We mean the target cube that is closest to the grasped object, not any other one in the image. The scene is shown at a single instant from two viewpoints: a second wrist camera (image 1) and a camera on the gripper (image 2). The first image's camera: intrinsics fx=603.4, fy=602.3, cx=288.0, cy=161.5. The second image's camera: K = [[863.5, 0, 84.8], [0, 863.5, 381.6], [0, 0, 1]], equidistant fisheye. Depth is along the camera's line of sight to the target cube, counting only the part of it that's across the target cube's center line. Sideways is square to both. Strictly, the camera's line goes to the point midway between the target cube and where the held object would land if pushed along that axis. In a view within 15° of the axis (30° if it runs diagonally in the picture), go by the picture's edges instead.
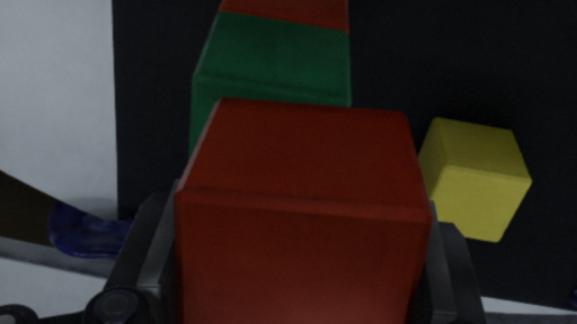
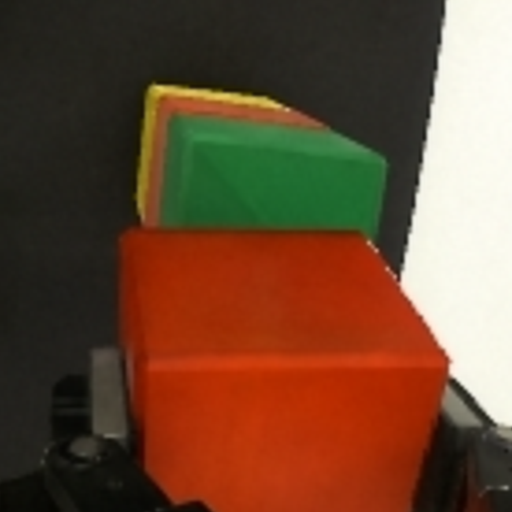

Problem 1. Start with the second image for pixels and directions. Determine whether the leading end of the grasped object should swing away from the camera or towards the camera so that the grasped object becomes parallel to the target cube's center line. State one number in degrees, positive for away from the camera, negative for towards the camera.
8
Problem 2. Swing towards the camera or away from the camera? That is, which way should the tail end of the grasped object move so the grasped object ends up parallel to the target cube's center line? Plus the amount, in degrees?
8 degrees towards
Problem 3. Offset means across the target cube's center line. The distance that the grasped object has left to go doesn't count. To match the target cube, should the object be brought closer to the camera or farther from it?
Closer
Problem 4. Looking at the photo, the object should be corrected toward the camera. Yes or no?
Yes
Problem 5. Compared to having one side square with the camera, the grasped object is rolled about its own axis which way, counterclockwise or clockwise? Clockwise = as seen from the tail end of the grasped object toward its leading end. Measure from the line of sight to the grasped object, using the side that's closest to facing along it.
clockwise
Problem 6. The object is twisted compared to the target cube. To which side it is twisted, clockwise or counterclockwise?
Counterclockwise
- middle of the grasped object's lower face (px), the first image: (304, 184)
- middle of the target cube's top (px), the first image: (262, 152)
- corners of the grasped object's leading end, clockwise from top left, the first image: (217, 95), (406, 110), (380, 262), (216, 248)
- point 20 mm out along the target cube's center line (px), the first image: (256, 191)
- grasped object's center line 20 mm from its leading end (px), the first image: (301, 224)
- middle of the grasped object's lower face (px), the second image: (237, 335)
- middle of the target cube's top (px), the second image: (279, 246)
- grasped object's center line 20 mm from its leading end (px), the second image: (253, 387)
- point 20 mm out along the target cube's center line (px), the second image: (298, 270)
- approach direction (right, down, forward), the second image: [0.00, -0.41, 0.91]
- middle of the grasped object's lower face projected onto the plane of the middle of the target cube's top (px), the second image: (218, 292)
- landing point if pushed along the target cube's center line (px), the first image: (308, 126)
